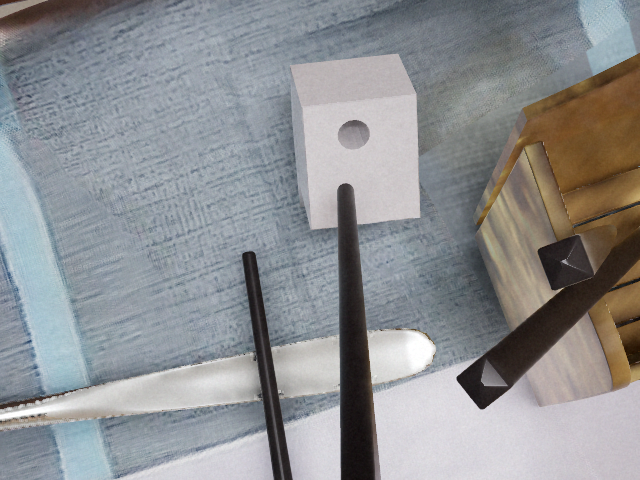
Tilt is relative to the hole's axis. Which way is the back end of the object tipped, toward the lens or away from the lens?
Toward the lens
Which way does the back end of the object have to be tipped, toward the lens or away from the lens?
Away from the lens
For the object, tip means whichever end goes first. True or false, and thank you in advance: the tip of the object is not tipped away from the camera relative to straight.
False
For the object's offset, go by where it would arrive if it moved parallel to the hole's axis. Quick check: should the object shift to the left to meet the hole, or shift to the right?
It should shift to the right.
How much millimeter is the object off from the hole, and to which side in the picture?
6.6 mm to the left
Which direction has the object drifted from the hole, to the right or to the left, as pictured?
It has drifted to the left.
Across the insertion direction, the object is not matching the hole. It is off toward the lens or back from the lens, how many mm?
Back from the lens, 0.7 mm.
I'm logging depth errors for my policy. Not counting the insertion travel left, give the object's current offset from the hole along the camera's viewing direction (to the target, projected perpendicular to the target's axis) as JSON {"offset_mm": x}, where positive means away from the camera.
{"offset_mm": 0.7}
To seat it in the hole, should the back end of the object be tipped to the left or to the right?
right
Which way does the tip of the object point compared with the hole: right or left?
Right
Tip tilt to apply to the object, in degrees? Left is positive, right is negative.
+5.3°
